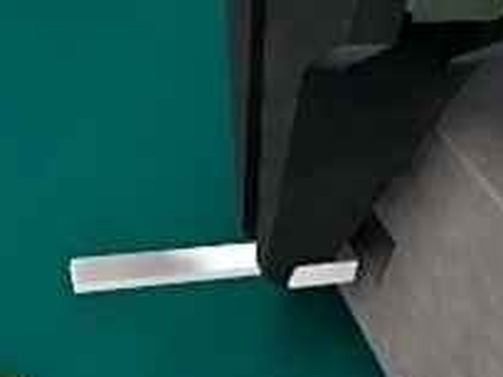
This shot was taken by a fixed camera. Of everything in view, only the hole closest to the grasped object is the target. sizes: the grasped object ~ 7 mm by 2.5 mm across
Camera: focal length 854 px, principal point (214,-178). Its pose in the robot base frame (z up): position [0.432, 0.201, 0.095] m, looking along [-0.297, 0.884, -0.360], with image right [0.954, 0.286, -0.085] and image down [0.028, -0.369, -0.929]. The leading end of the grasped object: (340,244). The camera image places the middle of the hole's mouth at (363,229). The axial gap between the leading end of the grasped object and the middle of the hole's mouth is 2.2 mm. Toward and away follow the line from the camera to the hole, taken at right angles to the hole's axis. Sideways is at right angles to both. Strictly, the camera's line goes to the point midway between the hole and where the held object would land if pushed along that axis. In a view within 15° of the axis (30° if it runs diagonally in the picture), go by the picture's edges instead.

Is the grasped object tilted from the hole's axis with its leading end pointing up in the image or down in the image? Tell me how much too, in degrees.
Up, 2 degrees

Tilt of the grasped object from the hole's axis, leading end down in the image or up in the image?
Up

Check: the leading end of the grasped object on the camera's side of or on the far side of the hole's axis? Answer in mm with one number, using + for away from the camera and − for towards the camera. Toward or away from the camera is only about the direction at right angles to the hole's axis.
1

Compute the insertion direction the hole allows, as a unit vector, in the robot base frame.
[0.77, 0.54, -0.35]

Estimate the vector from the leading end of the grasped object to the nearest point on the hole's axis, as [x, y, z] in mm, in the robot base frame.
[0.6, 0.4, 1.8]

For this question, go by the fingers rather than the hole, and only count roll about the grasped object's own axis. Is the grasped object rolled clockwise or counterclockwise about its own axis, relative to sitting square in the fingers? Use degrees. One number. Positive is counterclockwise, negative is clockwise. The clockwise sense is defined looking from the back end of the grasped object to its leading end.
0

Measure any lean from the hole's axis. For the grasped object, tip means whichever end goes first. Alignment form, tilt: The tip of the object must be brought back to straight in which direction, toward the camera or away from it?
The tip must be brought back 2° away from the camera.

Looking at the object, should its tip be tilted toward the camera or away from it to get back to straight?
away
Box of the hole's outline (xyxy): [334, 173, 396, 290]
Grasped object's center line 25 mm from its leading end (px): (106,266)
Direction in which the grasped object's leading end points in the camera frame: [0.93, 0.10, 0.36]
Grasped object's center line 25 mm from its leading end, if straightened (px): (108,254)
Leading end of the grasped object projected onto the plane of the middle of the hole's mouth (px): (358,244)
